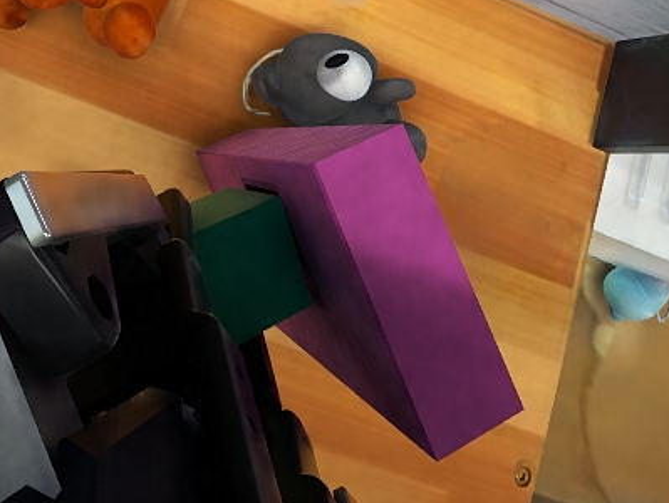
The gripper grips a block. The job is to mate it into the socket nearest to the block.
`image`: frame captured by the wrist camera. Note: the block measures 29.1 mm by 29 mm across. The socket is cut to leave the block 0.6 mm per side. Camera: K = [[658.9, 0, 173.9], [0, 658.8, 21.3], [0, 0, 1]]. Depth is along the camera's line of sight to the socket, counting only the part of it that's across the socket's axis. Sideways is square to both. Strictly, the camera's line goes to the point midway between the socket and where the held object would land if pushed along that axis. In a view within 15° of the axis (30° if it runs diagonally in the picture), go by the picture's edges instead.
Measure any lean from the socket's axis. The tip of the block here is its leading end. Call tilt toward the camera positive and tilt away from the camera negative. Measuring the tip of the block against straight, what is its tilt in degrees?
-12°

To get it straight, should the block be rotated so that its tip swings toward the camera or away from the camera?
Toward the camera

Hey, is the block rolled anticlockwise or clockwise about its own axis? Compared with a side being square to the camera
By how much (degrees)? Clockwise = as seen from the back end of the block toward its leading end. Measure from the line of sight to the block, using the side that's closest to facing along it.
Clockwise, 20°

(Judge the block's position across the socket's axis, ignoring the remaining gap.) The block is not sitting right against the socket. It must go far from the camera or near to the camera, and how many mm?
Far from the camera, by 5.2 mm.

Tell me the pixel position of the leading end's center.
(268, 241)

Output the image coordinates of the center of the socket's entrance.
(279, 237)

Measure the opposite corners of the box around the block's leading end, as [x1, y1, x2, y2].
[228, 186, 314, 305]

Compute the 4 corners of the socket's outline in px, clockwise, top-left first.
(243, 183), (276, 191), (321, 301), (281, 277)

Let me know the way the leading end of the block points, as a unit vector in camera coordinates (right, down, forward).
[0.88, -0.25, 0.41]

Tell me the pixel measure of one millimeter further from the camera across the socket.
0.9

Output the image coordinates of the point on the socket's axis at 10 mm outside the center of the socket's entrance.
(248, 252)

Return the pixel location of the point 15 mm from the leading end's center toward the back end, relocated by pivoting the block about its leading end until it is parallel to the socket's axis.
(219, 264)

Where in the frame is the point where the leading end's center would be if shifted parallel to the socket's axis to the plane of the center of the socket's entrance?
(282, 234)
